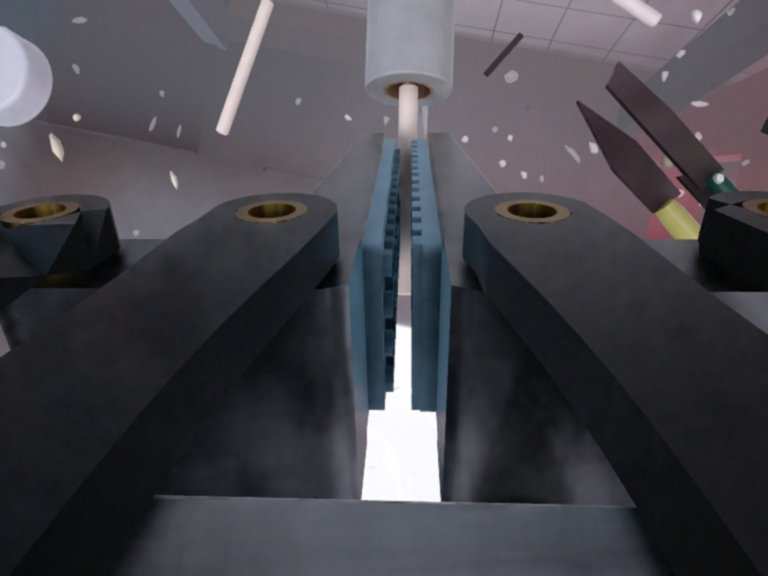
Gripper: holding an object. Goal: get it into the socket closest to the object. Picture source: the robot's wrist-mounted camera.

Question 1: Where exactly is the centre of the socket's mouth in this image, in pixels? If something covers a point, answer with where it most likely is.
(408, 91)
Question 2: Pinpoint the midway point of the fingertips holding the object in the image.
(405, 193)
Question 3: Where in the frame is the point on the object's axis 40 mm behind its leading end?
(405, 267)
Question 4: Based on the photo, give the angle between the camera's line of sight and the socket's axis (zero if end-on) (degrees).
68 deg
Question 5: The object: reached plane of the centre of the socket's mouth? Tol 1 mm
Yes
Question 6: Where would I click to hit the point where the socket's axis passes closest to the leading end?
(408, 92)
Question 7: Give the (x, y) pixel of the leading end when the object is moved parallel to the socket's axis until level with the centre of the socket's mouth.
(408, 85)
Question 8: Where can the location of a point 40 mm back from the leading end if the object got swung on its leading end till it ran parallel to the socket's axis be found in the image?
(402, 267)
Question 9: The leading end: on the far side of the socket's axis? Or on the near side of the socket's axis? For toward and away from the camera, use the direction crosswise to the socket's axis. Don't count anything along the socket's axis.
Near side
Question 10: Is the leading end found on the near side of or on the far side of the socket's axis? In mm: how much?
Near side, 3.5 mm
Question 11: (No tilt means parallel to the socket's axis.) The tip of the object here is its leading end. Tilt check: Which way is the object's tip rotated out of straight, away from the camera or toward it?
The tip is rotated 2° toward the camera.
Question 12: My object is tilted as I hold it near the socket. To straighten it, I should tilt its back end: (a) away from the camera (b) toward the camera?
b
